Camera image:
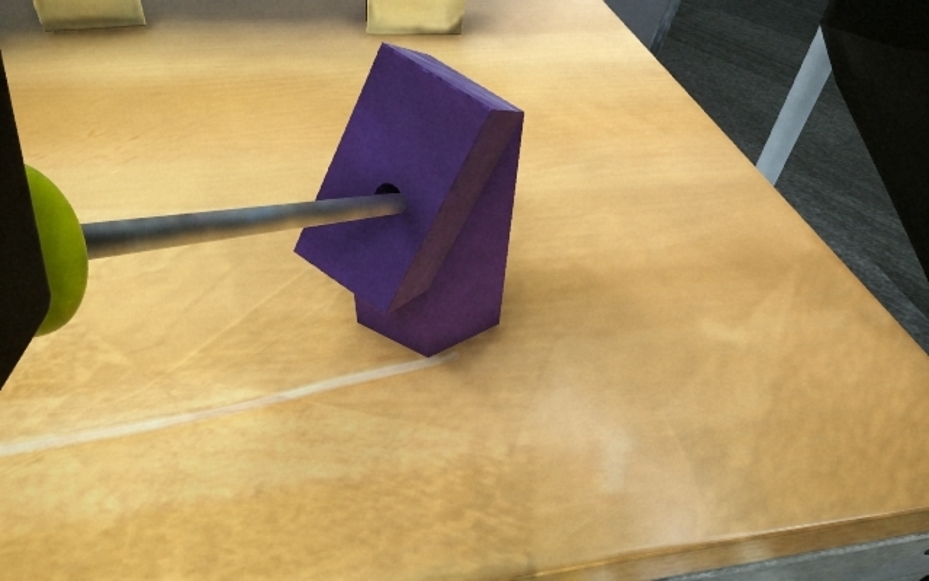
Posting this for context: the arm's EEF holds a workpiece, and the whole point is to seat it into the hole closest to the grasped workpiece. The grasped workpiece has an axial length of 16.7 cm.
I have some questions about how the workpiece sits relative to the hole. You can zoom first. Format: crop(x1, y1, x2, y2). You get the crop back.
crop(320, 140, 480, 300)
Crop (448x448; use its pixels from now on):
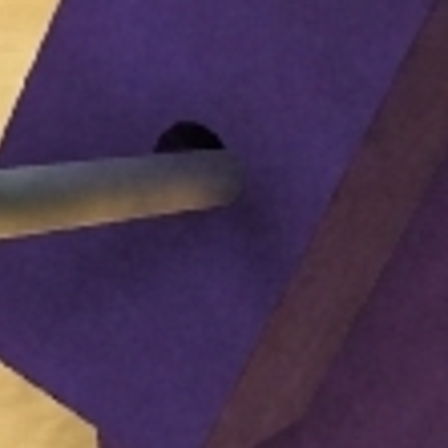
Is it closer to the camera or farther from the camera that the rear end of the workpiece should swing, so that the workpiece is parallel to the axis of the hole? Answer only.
Closer
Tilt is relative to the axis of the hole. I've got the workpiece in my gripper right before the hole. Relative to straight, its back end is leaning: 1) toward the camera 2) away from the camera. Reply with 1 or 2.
2
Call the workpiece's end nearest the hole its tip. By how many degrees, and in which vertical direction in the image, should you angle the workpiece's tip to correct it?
4° up
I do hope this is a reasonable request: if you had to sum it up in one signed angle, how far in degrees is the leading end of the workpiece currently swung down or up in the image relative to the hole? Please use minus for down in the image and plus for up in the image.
-4°
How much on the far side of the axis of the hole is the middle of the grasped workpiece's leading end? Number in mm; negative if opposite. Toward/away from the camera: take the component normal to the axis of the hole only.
-3.8
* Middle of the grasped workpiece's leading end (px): (225, 175)
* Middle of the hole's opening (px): (191, 165)
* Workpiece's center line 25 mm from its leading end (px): (36, 201)
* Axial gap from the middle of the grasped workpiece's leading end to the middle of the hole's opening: 1.6 mm
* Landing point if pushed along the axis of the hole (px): (233, 173)
